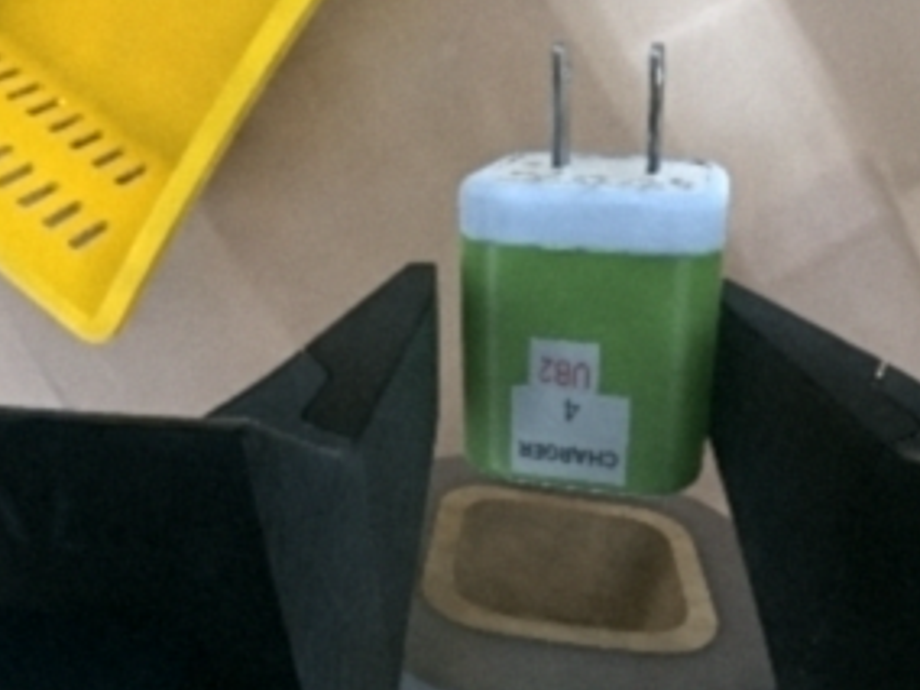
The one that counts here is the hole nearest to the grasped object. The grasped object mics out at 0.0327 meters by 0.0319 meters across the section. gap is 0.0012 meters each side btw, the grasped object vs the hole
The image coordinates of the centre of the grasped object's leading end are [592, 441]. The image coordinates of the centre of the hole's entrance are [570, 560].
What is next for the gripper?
Swing the grasped object's rear end 8 deg right and 5 deg away from the camera, pivoting on its leading end. Roll it 13 deg counterclockwise, as seen from its rear end. Then slide it straight in.

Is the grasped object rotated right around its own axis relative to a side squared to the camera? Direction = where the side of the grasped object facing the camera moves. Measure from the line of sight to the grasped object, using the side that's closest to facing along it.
no

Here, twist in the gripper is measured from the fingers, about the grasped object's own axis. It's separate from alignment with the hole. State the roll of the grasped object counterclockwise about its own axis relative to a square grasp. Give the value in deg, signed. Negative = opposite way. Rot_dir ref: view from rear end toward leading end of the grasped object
-14

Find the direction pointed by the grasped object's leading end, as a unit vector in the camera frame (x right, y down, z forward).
[0.00, 0.96, 0.28]

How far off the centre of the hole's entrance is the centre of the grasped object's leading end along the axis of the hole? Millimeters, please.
20.6 mm

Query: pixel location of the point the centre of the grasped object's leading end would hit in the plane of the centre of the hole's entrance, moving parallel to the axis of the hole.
[565, 560]

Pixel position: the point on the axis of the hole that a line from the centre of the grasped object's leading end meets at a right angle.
[597, 441]

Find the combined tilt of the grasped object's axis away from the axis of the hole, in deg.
10 deg
